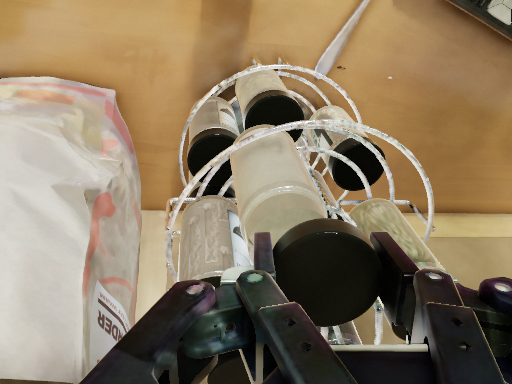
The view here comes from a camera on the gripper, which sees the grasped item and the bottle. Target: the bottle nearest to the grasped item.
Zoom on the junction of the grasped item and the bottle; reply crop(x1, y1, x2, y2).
crop(190, 140, 420, 370)
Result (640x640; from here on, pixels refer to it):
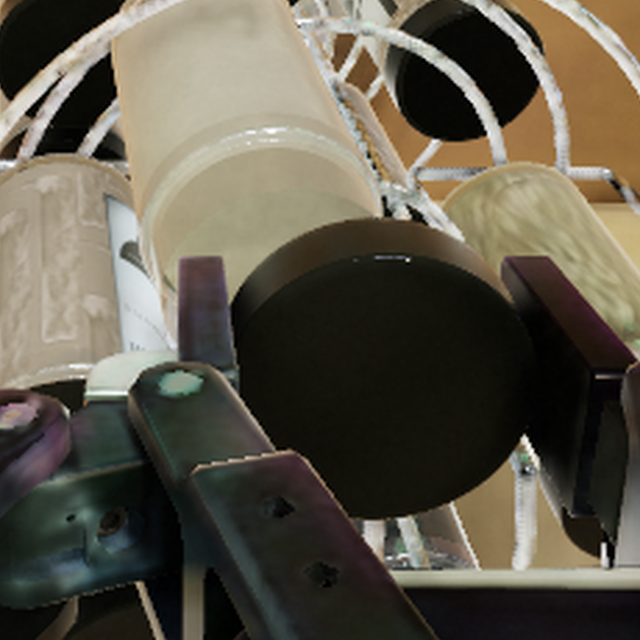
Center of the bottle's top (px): (264, 237)
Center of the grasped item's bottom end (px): (367, 349)
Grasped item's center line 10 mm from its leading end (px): (378, 388)
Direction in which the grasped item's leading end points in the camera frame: [0.01, -0.37, 0.93]
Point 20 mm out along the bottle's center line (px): (289, 314)
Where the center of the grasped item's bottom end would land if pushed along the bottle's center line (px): (323, 238)

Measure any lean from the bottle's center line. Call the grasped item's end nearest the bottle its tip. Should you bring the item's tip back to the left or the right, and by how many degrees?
The left, 4°

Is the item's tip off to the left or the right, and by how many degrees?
The right, 4°

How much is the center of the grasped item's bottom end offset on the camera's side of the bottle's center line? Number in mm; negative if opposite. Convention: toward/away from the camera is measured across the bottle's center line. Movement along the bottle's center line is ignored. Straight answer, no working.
-5

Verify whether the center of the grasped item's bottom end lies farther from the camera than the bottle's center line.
Yes

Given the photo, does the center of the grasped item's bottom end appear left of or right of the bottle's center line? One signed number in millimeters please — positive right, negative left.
+10

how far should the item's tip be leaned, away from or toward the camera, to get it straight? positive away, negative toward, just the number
-13°
